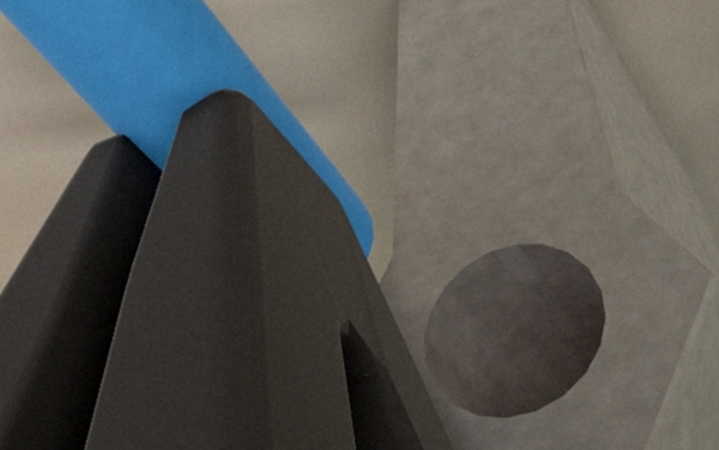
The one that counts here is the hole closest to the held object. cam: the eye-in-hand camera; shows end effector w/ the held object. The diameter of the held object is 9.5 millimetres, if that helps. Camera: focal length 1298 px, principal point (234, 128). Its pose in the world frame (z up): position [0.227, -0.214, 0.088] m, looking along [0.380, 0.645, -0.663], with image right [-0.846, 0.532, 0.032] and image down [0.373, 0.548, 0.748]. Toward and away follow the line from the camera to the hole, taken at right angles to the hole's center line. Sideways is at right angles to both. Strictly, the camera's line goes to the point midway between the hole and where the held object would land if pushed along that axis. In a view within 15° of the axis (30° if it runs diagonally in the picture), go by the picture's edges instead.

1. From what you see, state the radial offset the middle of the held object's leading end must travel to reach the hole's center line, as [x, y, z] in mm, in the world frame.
[-10.1, 0.0, 5.2]
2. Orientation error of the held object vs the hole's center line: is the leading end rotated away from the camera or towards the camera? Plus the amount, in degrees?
away, 5 degrees
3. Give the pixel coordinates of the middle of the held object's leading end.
(317, 251)
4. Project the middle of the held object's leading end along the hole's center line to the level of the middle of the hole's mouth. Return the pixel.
(377, 311)
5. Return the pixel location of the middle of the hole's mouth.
(511, 327)
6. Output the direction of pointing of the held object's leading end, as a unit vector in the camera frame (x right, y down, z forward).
[0.46, 0.54, 0.71]
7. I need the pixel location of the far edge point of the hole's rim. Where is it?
(456, 273)
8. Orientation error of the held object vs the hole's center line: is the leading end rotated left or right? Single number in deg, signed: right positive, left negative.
-3
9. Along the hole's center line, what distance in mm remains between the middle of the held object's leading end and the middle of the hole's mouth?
9 mm
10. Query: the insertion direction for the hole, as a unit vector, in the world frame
[0.00, 1.00, 0.00]
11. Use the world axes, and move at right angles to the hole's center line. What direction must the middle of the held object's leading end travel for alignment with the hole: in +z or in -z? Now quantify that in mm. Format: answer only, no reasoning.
+z, 5 mm
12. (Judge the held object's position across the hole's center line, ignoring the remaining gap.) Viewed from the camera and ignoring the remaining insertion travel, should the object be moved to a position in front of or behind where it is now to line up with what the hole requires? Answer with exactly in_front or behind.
in_front
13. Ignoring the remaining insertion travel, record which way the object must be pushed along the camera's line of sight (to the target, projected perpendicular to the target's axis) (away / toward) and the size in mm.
Toward, 9 mm
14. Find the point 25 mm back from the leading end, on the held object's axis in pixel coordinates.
(141, 47)
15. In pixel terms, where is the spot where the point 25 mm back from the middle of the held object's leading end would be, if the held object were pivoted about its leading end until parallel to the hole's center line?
(111, 47)
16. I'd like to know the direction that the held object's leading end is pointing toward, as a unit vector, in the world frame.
[0.09, 1.00, -0.05]
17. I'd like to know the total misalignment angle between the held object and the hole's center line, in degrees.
6 degrees
